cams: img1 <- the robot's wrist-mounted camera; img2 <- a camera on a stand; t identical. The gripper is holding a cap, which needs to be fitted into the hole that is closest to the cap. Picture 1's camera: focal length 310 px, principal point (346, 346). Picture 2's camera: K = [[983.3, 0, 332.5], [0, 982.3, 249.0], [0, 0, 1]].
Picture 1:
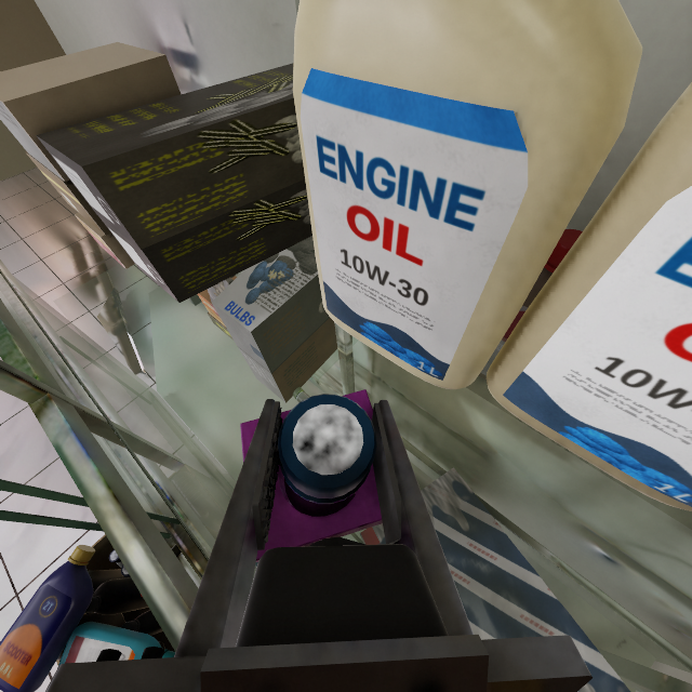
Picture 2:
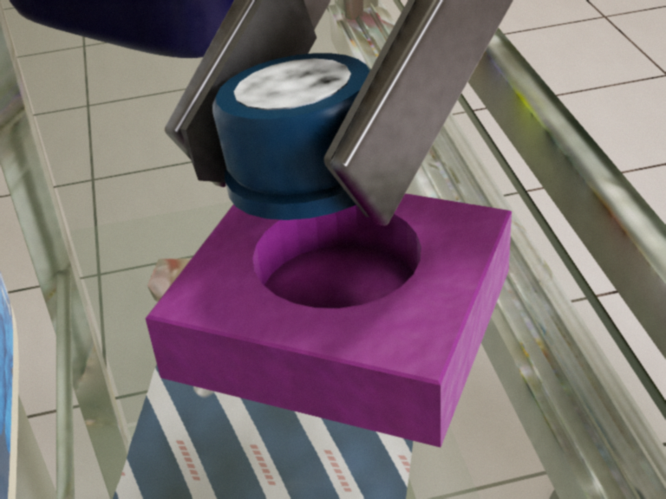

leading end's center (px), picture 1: (326, 453)
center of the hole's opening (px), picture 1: (320, 468)
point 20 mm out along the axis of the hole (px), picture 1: (315, 458)
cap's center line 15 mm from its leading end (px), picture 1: (327, 444)
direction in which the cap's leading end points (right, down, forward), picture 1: [-0.09, 0.54, 0.83]
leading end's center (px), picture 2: (310, 175)
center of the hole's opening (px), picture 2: (336, 252)
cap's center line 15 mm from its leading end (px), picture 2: (299, 121)
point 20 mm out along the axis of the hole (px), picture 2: (331, 189)
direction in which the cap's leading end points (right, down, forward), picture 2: [0.16, 0.83, 0.53]
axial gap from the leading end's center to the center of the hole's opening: 23 mm
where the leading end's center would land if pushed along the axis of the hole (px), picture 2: (317, 248)
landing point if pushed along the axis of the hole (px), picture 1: (330, 466)
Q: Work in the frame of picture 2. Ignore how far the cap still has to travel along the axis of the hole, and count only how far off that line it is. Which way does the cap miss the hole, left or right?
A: left
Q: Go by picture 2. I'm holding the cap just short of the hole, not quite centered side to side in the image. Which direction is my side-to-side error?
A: Leftward.
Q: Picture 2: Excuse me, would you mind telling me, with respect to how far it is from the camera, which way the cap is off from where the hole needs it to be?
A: Too far from the camera
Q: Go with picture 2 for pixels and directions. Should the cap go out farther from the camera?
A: No
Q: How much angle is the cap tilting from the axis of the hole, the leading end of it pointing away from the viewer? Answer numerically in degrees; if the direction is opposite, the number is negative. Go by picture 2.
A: -6
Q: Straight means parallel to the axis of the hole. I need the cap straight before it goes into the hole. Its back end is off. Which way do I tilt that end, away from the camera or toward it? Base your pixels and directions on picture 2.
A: Toward the camera.
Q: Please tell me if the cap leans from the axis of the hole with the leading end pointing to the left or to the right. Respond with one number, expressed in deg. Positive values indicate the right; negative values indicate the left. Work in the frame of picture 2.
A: 5
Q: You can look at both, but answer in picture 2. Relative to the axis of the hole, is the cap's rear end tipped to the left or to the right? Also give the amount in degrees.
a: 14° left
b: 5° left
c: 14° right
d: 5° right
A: b
